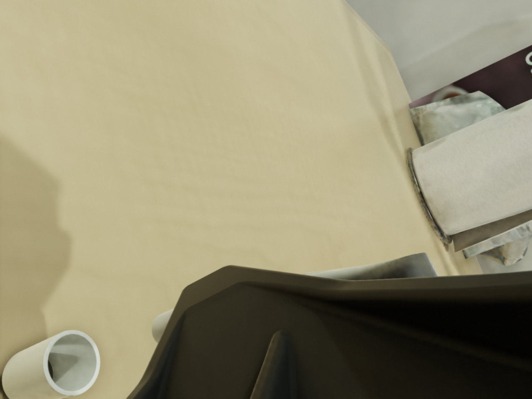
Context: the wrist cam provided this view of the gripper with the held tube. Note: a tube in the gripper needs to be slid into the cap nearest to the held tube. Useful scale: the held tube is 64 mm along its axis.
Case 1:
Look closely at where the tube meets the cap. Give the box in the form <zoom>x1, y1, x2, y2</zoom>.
<zoom>0, 199, 200, 399</zoom>
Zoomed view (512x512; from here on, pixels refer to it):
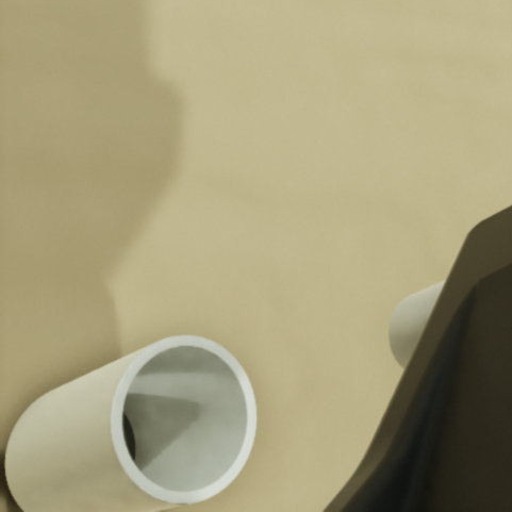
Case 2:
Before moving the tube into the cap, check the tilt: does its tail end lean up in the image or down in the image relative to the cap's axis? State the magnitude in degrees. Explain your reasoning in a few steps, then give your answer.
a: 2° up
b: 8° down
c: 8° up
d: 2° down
Leading end at (412, 334)
10 mm back along its center line: (497, 323)
If it were straight, that would be at (495, 307)
The difference has a component of 16.7 px down in the image
At about 11.95 px/mm, that's 16.7 / 11.95 = 1.4 mm
Its tail end leans asin(1.4 / 10) = 8° that way, so its leading end points up in the image
Answer: b
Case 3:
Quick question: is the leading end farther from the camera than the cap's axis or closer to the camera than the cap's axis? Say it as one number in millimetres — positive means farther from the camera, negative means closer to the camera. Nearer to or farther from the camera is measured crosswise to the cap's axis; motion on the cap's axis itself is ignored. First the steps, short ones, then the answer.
Leading end at (412, 334), cap at (187, 417)
Gap along the axis ≈ 22.2 mm
Pushed straight in, it lands at (253, 386)
Its miss has a component of 70.5 px farther from the camera
Scale that way ≈ 9.23 px/mm
Offset = 70.5 / 9.23 = 7.6 mm
Answer: 7.6
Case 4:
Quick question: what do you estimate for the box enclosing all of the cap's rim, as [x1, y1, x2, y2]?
[123, 346, 247, 491]
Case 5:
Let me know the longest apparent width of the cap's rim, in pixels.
145 px
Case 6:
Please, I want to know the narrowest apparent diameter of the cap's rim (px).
123 px
